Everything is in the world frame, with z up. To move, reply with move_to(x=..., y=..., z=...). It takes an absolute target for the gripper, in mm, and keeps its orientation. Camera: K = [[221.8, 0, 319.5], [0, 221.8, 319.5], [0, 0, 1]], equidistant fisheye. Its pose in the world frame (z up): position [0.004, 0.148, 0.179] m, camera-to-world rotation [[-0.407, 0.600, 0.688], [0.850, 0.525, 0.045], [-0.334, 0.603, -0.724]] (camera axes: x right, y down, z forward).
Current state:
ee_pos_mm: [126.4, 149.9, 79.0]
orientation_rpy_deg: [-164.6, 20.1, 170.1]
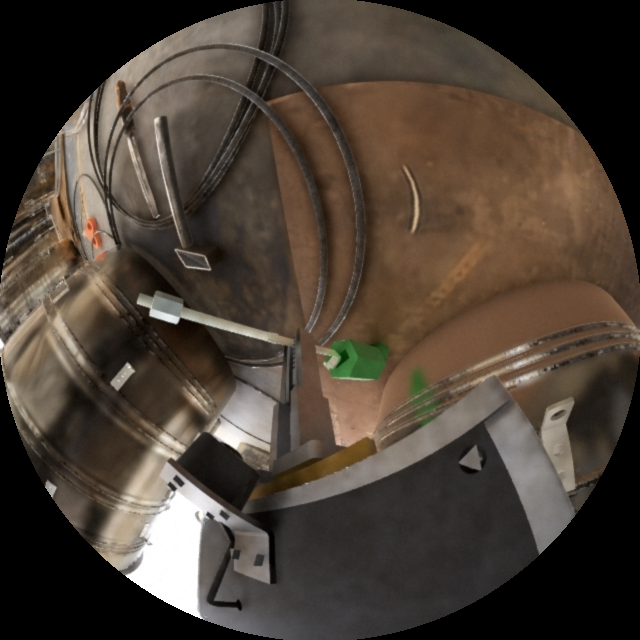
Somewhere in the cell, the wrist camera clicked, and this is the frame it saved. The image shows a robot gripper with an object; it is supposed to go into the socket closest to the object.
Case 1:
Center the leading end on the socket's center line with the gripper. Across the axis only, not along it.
move_to(x=122.5, y=151.0, z=78.2)
